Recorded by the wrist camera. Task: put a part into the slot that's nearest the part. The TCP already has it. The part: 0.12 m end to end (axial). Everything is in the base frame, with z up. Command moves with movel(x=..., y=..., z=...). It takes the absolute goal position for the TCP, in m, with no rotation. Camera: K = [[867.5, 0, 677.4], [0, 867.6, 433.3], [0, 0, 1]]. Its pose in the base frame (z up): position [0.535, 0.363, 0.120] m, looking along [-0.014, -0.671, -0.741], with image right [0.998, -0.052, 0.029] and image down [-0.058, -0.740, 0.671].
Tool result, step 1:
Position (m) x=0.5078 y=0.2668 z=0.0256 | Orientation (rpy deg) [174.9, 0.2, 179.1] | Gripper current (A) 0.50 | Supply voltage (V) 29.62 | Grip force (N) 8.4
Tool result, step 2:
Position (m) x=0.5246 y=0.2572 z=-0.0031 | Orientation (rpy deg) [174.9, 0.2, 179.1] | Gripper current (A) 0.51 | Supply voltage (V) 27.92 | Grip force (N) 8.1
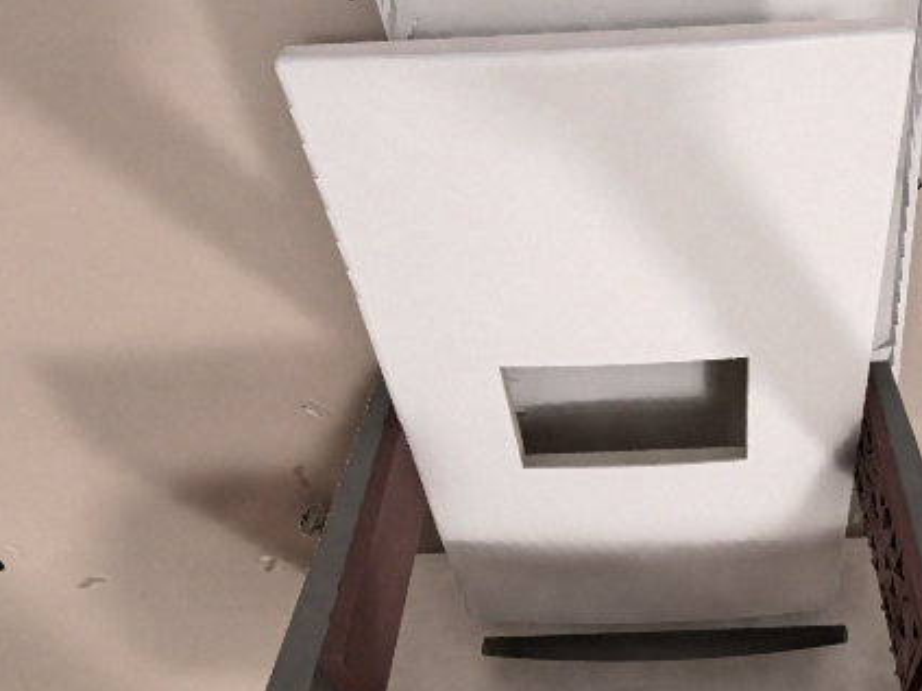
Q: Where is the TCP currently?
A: x=0.5246 y=0.2572 z=-0.0031
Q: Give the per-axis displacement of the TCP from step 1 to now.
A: x=0.0168 y=-0.0096 z=-0.0287
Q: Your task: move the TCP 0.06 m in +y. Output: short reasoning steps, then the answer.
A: Now at x=0.5246 y=0.2572 z=-0.0031
Move by x=0.0000 y=0.0600 z=0.0000
x: 0.5246 + 0.0000 = 0.5246
y: 0.2572 + 0.0600 = 0.3172
z: -0.0031 + 0.0000 = -0.0031
Final answer: movel(x=0.5246, y=0.3172, z=-0.0031)
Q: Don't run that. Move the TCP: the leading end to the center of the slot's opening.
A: movel(x=0.5268, y=0.2496, z=0.0004)
